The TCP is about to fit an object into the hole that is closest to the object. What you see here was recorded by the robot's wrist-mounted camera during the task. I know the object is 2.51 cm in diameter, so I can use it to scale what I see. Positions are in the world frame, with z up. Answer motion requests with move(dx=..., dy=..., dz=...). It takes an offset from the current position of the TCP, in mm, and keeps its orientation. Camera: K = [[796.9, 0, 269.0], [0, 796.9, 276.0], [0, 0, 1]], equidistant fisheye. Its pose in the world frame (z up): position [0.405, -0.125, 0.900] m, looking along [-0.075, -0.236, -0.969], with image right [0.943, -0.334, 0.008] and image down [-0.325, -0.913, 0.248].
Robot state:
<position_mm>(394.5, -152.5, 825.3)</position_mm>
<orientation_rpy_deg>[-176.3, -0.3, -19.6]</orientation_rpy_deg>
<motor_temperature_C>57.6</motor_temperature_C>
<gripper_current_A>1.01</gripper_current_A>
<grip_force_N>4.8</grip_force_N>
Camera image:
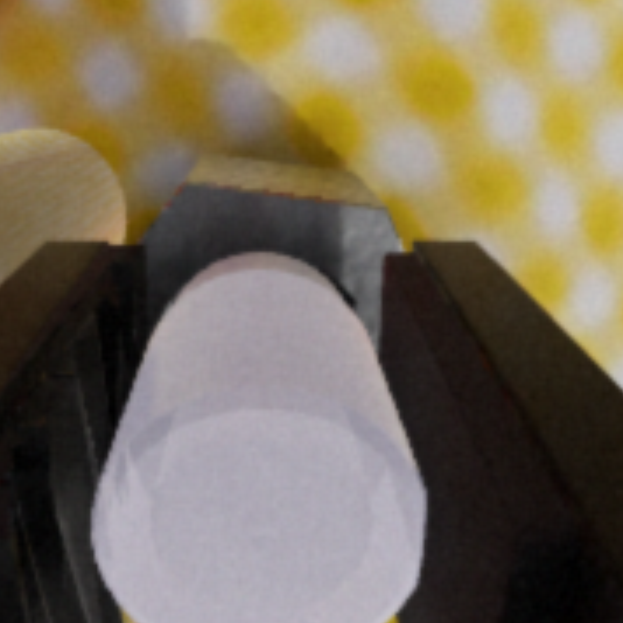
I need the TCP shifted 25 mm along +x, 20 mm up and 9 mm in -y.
move(dx=25.0, dy=-9.0, dz=20.0)
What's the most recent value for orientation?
[-176.3, -0.3, -19.6]
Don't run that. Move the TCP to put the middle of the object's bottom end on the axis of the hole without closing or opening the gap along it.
move(dx=-0.7, dy=-3.2, dz=0.0)
